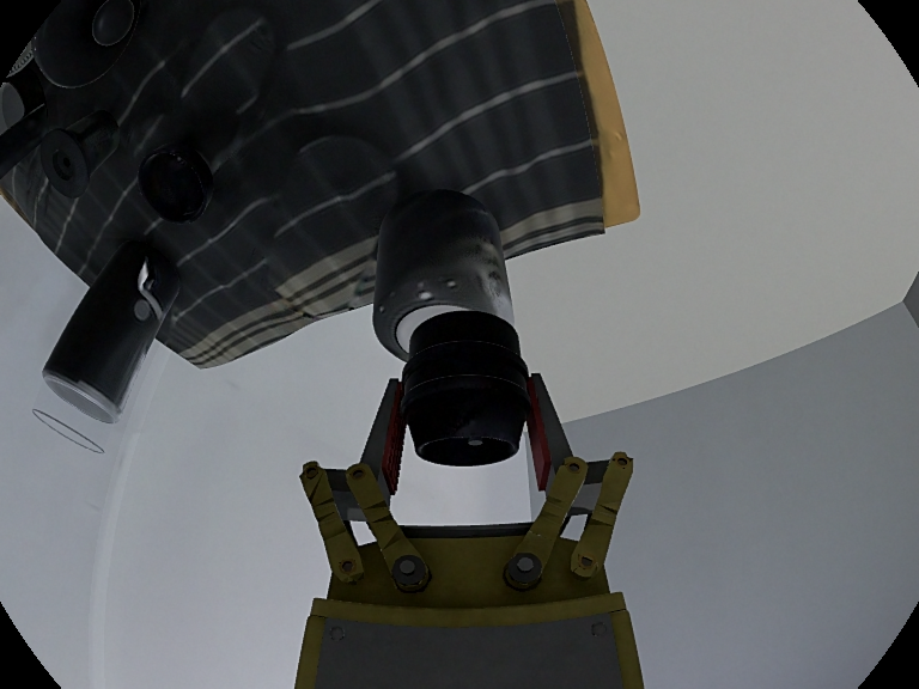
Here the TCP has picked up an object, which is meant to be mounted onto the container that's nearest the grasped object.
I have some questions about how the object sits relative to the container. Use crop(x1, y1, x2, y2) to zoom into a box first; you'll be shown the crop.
crop(320, 240, 590, 510)
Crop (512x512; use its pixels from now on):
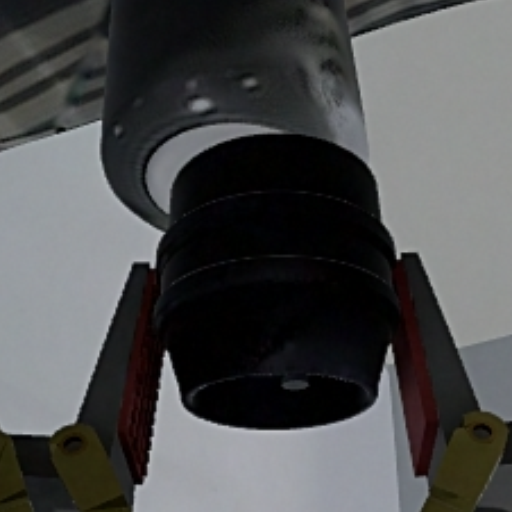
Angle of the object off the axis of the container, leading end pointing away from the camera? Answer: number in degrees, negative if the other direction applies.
-1.4
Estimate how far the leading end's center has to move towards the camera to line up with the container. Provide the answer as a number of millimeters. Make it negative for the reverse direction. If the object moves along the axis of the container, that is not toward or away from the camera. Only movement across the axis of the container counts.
4.9
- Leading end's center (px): (274, 198)
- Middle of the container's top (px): (234, 184)
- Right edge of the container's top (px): (351, 185)
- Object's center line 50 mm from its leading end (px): (278, 363)
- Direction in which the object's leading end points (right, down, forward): [-0.01, -0.82, 0.57]
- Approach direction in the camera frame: [0.00, -0.81, 0.59]
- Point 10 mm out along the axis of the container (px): (233, 213)
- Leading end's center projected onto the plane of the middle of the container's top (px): (274, 195)
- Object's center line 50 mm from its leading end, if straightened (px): (276, 361)
